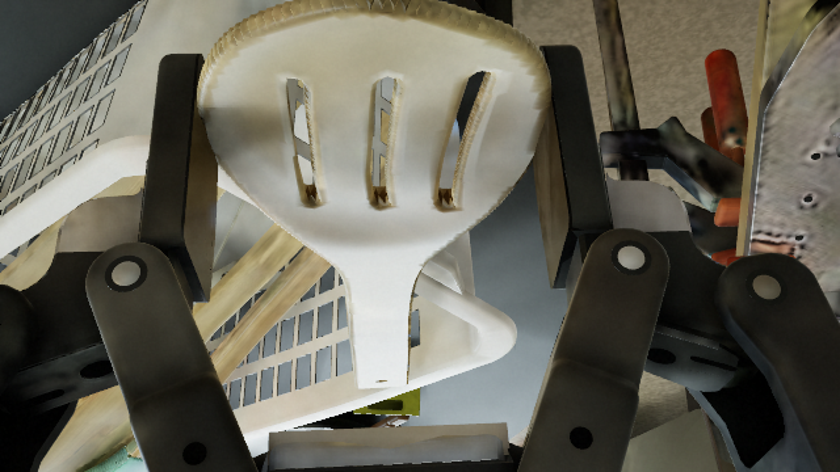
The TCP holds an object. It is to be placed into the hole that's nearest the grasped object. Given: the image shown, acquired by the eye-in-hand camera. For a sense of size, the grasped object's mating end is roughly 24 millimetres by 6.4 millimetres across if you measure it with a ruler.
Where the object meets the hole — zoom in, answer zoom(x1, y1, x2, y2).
zoom(320, 310, 460, 450)
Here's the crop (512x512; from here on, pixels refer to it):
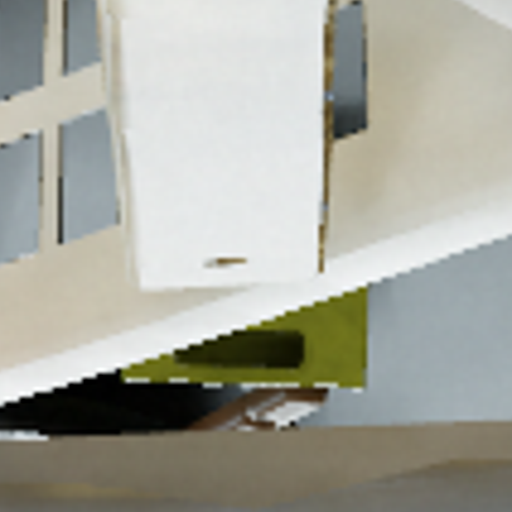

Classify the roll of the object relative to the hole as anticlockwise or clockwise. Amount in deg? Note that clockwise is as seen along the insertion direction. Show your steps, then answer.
Across its leading end, its midline runs from [129, 267] to [318, 256]
Matched to the hole, that would run from [129, 258] to [318, 265]
So it's rolled about 5° anticlockwise
Answer: Anticlockwise, 5°

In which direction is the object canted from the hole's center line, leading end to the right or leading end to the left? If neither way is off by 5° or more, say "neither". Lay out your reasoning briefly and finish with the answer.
Leading end at [224, 261]
50 mm back along its center line: [227, 183]
If it were straight, that would be at [212, 250]
The difference has a component of 14.3 px to the right
At about 9.34 px/mm, that's 14.3 / 9.34 = 1.5 mm
Its tail end leans asin(1.5 / 50) = 2° that way, so its leading end points to the left
Answer: neither

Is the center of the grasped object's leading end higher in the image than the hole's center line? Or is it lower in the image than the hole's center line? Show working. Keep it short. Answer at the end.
Leading end at [224, 261], hole at [237, 348]
Gap along the axis ≈ 220.0 mm
Pushed straight in, it lands at [252, 291]
Its miss has a component of 56.7 px toward the top of the picture
Scale that way ≈ 5.44 px/mm
Offset = 56.7 / 5.44 = 10.4 mm
Answer: Higher

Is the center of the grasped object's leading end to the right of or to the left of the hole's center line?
Right

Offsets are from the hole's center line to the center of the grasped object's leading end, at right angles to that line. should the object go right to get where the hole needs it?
no

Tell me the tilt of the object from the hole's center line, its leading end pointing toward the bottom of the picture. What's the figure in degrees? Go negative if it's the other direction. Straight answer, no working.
8

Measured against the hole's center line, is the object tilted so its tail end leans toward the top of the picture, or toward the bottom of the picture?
Up
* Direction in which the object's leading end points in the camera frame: [-0.05, 0.32, 0.95]
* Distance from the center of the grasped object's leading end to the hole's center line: 10.7 mm
